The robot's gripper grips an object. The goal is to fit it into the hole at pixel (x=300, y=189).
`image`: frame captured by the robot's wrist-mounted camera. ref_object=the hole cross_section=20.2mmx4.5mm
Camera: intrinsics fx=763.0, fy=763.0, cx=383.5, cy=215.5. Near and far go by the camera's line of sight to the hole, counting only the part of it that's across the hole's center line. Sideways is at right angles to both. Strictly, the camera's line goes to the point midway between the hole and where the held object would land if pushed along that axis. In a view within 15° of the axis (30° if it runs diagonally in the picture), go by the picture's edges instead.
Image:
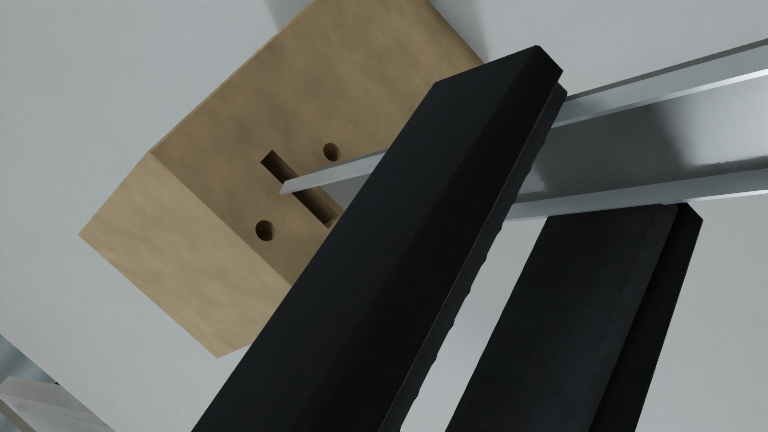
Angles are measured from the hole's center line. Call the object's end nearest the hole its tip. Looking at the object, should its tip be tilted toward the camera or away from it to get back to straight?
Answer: toward
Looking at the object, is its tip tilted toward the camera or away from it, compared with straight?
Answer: away
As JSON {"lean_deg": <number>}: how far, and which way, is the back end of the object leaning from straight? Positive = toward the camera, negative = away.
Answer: {"lean_deg": 10}
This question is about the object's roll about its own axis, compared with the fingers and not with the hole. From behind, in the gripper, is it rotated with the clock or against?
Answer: against
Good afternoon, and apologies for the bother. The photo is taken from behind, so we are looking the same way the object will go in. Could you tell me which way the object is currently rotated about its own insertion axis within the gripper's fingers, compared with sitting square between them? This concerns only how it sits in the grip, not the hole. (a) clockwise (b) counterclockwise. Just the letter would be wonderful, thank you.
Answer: b
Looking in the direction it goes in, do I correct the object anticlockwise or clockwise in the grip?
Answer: clockwise
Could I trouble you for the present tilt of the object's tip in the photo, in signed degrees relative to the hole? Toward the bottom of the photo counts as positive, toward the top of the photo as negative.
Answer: -10°
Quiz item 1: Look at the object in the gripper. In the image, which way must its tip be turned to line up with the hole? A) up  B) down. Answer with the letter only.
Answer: B
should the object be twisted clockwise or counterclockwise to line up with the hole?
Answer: clockwise
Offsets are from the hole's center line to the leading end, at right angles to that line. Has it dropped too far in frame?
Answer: Yes
